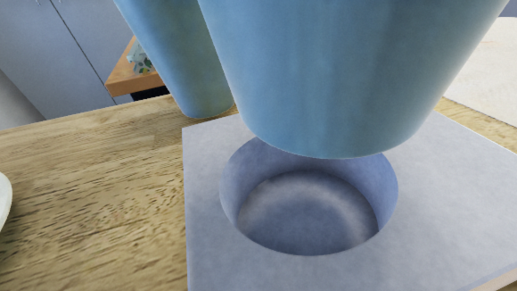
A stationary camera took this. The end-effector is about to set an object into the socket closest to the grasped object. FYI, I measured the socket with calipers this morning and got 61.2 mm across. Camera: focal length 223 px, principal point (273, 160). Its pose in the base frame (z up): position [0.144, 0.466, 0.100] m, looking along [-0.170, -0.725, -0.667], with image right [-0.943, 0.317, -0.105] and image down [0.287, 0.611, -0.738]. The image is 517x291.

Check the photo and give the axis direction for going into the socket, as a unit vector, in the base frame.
[0.00, 0.00, -1.00]
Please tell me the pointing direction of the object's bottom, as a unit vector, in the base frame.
[0.03, -0.04, -1.00]
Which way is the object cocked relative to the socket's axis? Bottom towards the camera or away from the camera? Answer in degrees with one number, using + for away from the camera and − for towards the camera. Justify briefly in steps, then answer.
Bottom at (325, 104)
20 mm back along its center line: (332, 33)
If it were straight, that would be at (328, 32)
The difference has a component of 0.5 px towards the camera
At about 1.06 px/mm, that's 0.5 / 1.06 = 0.5 mm
Its rear end leans asin(0.5 / 20) = 1° that way, so its bottom points away from the camera
=> 1
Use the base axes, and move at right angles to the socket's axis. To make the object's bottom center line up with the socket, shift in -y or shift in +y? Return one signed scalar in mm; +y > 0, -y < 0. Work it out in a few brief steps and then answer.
Move right ≈ -6.6 mm, along [-0.89, 0.45, 0.00]
Move away from the camera ≈ -7.4 mm, along [-0.45, -0.89, 0.00]
y: -6.6 × 0.45 + -7.4 × -0.89 = 3.6 mm
=> 3.6
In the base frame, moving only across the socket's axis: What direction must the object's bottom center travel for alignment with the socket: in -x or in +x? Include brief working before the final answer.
Move right ≈ -6.6 mm, along [-0.89, 0.45, 0.00]
Move away from the camera ≈ -7.4 mm, along [-0.45, -0.89, 0.00]
x: -6.6 × -0.89 + -7.4 × -0.45 = 9.2 mm
=> +x
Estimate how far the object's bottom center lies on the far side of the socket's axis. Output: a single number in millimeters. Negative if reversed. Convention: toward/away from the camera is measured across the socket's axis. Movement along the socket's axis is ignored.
7.4
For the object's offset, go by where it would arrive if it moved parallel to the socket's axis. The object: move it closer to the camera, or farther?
Closer
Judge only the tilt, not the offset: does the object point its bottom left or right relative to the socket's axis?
Left
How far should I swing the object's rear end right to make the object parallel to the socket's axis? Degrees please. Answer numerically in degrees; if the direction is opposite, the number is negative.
-2
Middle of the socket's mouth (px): (303, 171)
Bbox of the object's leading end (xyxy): [242, 70, 418, 163]
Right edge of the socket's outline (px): (395, 174)
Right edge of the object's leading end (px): (415, 105)
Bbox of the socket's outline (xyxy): [219, 124, 398, 255]
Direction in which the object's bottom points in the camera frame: [0.07, 0.72, 0.69]
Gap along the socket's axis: 22.4 mm
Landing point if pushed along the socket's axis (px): (322, 158)
